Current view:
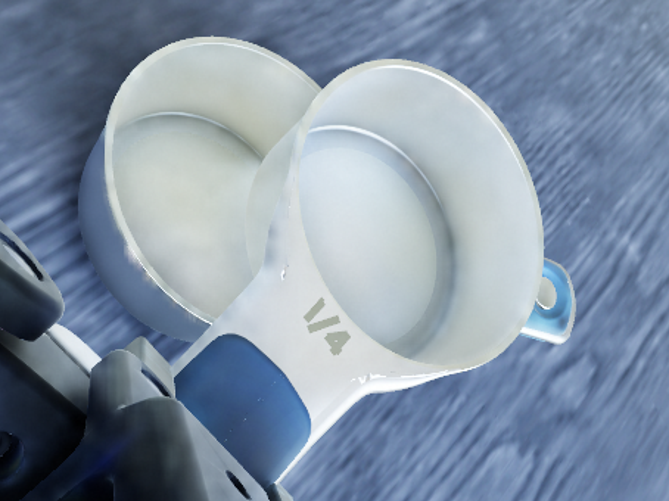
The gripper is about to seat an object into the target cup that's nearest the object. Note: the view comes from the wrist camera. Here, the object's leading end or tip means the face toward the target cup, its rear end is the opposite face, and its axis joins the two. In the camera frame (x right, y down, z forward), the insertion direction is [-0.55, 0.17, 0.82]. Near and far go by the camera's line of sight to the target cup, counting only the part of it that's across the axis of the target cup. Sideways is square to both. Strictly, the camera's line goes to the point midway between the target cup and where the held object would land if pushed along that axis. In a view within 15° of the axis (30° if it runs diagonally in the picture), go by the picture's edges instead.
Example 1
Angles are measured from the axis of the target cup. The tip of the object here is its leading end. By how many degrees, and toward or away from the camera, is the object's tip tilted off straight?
4 degrees, away from the camera.
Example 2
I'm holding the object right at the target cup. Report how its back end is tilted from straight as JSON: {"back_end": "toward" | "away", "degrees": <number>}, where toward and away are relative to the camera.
{"back_end": "toward", "degrees": 4}
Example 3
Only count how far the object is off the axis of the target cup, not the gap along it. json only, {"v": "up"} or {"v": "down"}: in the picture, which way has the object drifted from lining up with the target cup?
{"v": "down"}
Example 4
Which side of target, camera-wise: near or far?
Far.
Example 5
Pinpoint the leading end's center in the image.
(355,247)
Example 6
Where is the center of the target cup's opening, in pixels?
(255,185)
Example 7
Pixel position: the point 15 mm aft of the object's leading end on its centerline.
(398,228)
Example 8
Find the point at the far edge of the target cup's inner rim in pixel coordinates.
(351,137)
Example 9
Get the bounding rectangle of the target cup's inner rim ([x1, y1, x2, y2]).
[112, 44, 372, 330]
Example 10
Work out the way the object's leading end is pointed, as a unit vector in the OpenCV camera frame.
[-0.51, 0.14, 0.85]
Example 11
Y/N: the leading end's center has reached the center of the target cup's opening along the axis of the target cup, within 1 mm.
no
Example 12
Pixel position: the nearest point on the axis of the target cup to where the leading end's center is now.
(273,173)
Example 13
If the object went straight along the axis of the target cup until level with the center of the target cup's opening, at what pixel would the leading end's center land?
(335,256)
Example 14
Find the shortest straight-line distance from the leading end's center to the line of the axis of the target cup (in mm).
24
